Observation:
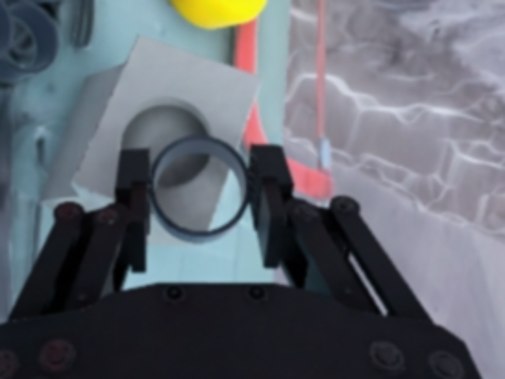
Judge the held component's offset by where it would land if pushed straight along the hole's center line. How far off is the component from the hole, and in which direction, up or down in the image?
20.6 mm down
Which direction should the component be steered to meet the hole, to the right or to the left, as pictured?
It should be steered to the left.
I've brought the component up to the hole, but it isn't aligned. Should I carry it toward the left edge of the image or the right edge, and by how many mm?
The left edge, 9.9 mm
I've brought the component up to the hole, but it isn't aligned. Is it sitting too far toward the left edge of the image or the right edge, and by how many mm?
The right edge, 9.9 mm
